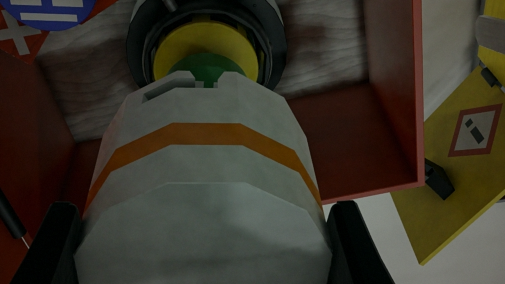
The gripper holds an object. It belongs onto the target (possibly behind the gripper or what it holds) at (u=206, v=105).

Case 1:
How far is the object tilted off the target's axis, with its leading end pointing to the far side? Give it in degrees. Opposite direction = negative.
-1
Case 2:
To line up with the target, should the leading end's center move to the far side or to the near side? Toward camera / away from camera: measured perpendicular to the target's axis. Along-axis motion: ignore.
far side
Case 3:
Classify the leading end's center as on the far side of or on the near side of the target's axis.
near side
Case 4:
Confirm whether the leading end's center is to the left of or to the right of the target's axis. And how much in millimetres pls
0 mm
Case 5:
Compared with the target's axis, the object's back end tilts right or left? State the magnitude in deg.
0°
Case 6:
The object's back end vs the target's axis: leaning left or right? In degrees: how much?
0°
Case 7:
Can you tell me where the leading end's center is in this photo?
(205, 156)
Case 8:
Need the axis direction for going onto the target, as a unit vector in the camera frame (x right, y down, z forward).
[-0.07, -0.59, 0.81]
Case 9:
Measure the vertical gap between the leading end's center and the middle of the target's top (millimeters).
32 mm
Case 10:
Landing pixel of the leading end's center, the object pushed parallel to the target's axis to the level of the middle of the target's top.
(205, 102)
